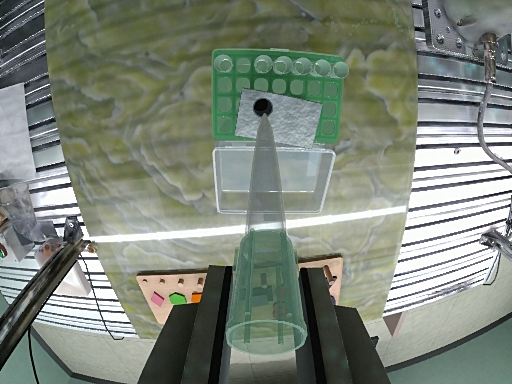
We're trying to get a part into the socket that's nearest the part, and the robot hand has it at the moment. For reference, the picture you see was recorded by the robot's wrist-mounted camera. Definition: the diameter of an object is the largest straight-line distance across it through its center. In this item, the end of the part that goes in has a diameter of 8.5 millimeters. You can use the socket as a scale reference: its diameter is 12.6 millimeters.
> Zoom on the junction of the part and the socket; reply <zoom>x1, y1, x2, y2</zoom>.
<zoom>220, 70, 320, 170</zoom>
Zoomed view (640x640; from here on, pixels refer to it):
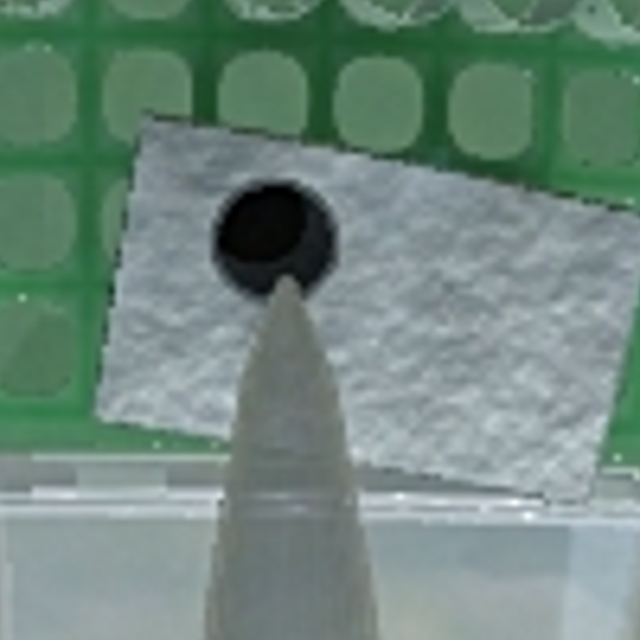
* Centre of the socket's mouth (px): [275, 241]
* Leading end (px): [286, 285]
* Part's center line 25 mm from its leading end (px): [287, 353]
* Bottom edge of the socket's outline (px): [274, 298]
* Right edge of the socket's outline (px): [333, 242]
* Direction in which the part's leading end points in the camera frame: [0.03, -0.52, 0.85]

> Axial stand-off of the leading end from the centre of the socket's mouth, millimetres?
Can't tell exactly when looking along the axis: probably 3 to 22 mm. A look from the side would help.
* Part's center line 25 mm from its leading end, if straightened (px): [303, 315]
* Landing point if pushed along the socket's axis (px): [280, 276]

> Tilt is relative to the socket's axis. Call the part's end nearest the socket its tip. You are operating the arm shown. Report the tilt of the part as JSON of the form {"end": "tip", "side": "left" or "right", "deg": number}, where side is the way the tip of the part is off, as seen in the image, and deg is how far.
{"end": "tip", "side": "right", "deg": 3}

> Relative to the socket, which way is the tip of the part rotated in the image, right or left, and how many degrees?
Right, 3 degrees

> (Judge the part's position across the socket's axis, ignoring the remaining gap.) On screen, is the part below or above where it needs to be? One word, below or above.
below

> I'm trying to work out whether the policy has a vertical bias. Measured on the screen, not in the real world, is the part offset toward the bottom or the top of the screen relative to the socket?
Bottom

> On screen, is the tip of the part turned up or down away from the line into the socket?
up

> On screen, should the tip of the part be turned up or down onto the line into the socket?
down
